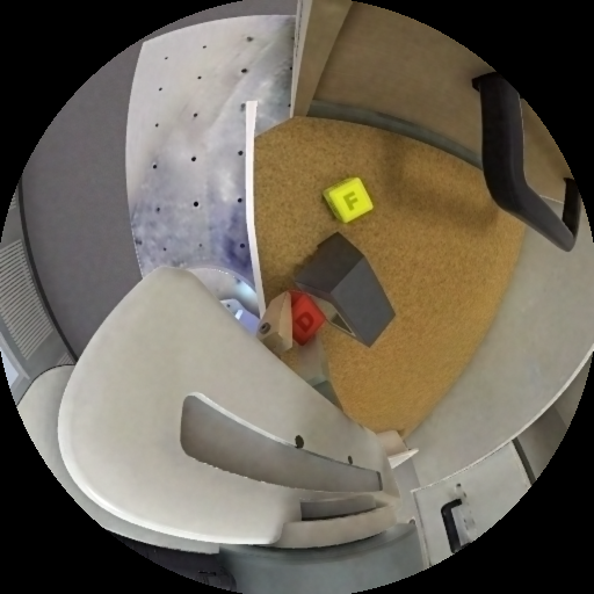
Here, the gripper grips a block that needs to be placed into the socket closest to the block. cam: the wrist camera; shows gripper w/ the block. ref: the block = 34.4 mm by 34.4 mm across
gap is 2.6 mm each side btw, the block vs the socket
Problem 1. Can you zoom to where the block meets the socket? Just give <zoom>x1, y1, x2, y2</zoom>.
<zoom>260, 240, 380, 360</zoom>
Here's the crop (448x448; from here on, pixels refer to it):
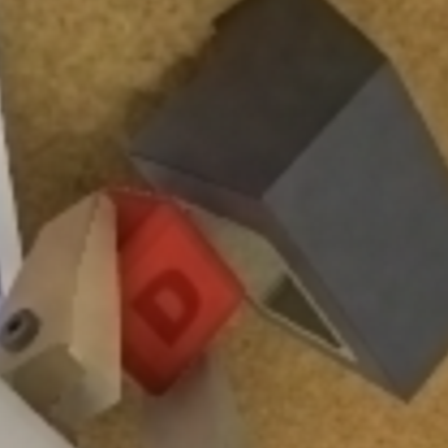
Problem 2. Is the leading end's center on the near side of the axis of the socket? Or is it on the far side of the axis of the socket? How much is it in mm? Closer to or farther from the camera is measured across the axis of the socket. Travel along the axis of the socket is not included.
Unclear from this view: probably between 11.0 mm to the near side and 9.0 mm to the far side. I'd look again from closer, or from another side.
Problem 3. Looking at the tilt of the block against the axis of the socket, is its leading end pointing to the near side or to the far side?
far side
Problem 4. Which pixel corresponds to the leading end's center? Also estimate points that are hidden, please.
(179, 235)
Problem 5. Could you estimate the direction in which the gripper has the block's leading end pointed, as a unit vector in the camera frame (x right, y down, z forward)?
[0.66, -0.71, 0.25]
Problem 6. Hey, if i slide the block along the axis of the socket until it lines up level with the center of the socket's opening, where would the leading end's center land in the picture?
(197, 216)
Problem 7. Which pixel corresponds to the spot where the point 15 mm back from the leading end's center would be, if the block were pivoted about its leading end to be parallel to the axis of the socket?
(136, 279)
